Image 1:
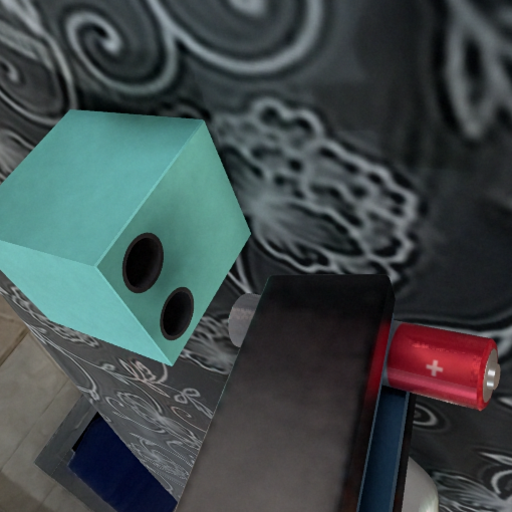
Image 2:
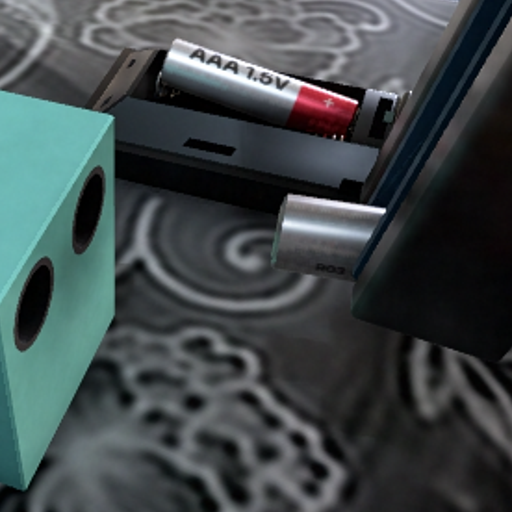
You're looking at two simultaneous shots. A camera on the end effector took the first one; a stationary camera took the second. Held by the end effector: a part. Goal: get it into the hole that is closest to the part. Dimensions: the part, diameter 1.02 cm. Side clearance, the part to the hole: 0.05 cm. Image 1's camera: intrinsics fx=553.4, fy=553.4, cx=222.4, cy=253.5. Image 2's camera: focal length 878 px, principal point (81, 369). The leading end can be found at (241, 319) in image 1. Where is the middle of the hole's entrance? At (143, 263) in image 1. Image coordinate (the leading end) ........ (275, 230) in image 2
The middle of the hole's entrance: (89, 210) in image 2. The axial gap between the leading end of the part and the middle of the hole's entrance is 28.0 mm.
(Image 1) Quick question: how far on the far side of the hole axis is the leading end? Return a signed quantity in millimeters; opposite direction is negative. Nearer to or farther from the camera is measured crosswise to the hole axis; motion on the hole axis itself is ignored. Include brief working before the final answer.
Image 1: leading end at (241, 319), hole at (143, 263)
Image 2: leading end at (275, 230), hole at (89, 210)
Let g be the gap along the axis, d the offset away from image 1's camera, and s the offset downward in image 1
s ≈ 5.7 mm
In image 1 it looks 20.5 mm out along the axis: 0.78 g + 0.63 d - 0.02 s = 20.5
In image 2 it looks -3.6 mm across the axis (down is positive): 0.95 d - 0.31 s = -3.6
Solving: g = 28.0 mm, d = -1.9 mm
=> -1.9
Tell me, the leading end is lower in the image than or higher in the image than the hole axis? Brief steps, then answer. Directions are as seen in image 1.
Leading end at (241, 319), hole at (143, 263)
Gap along the axis ≈ 28.0 mm
Pushed straight in, it lands at (131, 286)
Its miss has a component of 26.3 px down in the image
Scale that way ≈ 4.63 px/mm
Offset = 26.3 / 4.63 = 5.7 mm
=> lower
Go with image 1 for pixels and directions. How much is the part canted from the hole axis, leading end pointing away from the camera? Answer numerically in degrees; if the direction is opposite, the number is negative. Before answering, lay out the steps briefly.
If it were straight, the part would be seen about 62° from end-on
It's seen about 56° from end-on
Its rear end leans 62 - 56 = 6° toward the camera, so its leading end points away from the camera
=> 6
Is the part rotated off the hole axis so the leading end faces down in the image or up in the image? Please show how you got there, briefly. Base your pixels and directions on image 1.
Leading end at (241, 319)
30 mm back along its center line: (397, 354)
If it were straight, that would be at (401, 366)
The difference has a component of 10.9 px up in the image
At about 6.36 px/mm, that's 10.9 / 6.36 = 1.7 mm
Its rear end leans asin(1.7 / 30) = 3° that way, so its leading end points down in the image
=> down
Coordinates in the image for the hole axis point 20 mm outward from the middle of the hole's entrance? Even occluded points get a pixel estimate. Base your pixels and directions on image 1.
(219, 282)
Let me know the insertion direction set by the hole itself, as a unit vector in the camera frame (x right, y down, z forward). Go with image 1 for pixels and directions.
[-0.83, -0.19, 0.52]
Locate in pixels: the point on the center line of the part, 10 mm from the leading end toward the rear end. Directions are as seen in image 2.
(350, 242)
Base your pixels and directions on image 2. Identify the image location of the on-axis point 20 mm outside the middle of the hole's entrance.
(217, 243)
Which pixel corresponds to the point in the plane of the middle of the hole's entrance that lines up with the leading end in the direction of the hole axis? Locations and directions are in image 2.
(85, 184)
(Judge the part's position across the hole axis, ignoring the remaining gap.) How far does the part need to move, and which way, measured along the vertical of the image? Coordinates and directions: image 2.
3.6 mm toward the bottom
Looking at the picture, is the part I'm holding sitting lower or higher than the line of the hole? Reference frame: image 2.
higher
